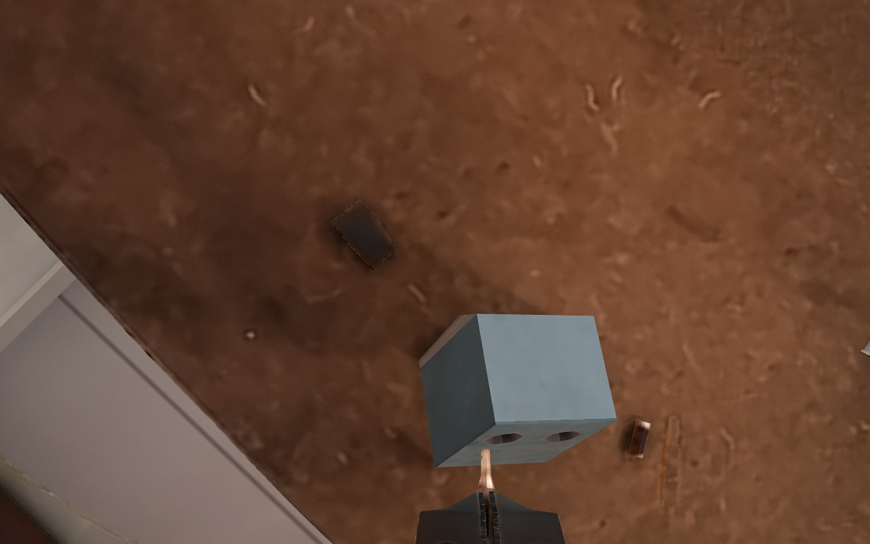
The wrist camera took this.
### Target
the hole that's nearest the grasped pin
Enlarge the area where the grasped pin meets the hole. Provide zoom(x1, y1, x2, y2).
zoom(400, 410, 530, 540)
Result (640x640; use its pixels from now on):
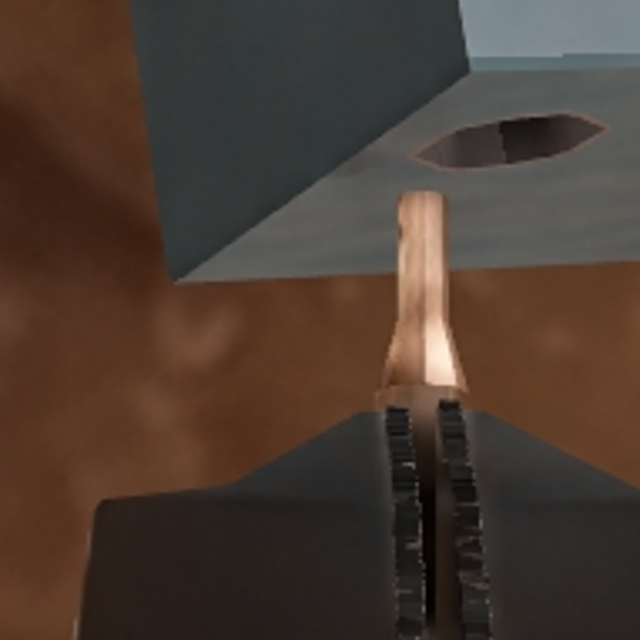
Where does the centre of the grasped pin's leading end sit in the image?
(422, 196)
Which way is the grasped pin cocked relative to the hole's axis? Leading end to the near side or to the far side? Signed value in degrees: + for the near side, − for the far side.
-1
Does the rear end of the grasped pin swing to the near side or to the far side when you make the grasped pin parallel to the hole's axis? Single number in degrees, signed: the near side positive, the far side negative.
-1
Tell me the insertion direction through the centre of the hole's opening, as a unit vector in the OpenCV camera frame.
[-0.14, -0.90, 0.40]
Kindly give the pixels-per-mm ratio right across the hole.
20.4
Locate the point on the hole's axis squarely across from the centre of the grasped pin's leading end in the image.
(519, 195)
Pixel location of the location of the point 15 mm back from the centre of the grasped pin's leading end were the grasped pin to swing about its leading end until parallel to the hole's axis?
(474, 507)
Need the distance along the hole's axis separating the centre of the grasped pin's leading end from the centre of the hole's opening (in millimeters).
3 mm
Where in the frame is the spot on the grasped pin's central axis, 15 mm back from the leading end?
(422, 510)
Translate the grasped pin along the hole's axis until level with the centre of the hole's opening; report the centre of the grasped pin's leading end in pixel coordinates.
(413, 142)
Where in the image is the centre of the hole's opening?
(510, 142)
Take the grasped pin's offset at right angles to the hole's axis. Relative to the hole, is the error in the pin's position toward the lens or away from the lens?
Toward the lens
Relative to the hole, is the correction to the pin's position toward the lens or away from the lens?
Away from the lens
